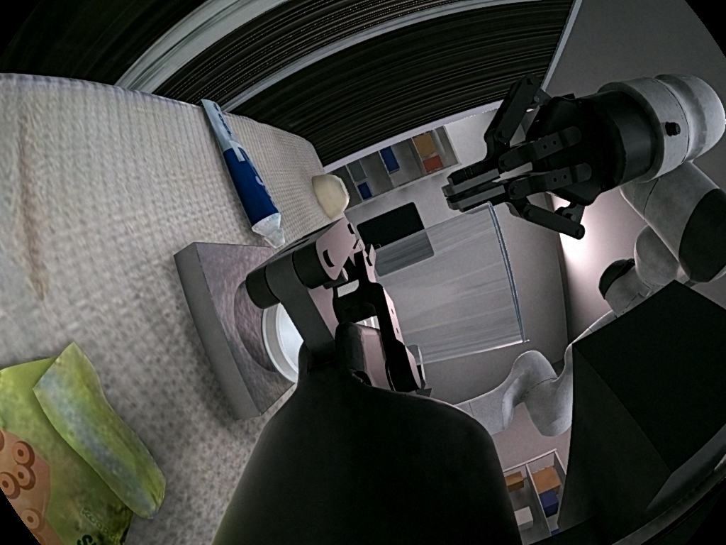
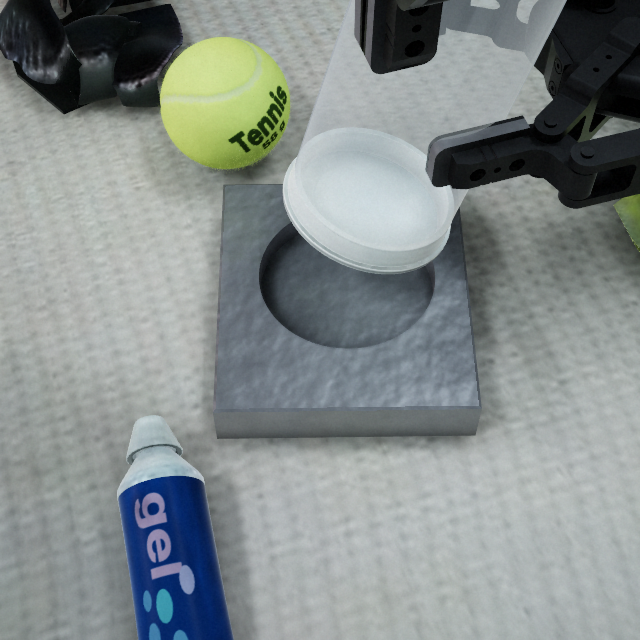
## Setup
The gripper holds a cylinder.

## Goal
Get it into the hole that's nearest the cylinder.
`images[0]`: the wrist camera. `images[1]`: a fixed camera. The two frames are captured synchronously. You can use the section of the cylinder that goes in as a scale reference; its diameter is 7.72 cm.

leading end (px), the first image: (299, 333)
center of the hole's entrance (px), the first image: (267, 324)
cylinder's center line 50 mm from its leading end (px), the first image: (355, 320)
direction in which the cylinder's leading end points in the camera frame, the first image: [-0.85, 0.28, 0.45]
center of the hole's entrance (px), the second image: (347, 274)
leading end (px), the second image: (366, 207)
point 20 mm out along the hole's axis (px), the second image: (347, 247)
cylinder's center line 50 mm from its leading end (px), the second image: (402, 124)
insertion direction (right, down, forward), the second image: [0.00, 0.56, 0.83]
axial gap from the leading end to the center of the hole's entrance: 29.8 mm
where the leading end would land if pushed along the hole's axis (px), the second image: (364, 248)
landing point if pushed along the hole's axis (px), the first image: (268, 343)
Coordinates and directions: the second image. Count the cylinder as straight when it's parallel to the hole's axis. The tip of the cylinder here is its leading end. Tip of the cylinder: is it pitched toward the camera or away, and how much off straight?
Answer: Toward, 5°
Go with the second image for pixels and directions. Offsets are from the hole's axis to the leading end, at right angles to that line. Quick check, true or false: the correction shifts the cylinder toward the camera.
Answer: True
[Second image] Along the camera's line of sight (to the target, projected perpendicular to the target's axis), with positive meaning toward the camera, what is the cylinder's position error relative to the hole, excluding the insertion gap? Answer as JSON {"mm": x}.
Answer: {"mm": -15.5}
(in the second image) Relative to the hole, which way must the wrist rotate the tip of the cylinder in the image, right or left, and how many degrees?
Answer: Right, 15 degrees
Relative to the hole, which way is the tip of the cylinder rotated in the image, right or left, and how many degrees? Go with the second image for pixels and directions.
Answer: Left, 15 degrees
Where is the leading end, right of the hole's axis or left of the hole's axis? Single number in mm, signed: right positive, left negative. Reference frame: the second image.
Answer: 7.5
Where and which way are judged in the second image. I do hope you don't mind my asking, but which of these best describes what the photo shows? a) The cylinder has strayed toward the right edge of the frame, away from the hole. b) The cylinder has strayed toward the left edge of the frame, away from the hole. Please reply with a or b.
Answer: a
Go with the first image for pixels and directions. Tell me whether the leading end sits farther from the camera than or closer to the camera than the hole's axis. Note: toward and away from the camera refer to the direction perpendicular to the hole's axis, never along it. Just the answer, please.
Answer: closer
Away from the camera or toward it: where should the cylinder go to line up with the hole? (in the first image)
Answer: Away from it
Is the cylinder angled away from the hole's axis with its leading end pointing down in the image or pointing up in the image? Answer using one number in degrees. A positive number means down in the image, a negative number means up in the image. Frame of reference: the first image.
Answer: -4
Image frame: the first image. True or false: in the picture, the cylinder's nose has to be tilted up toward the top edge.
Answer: False
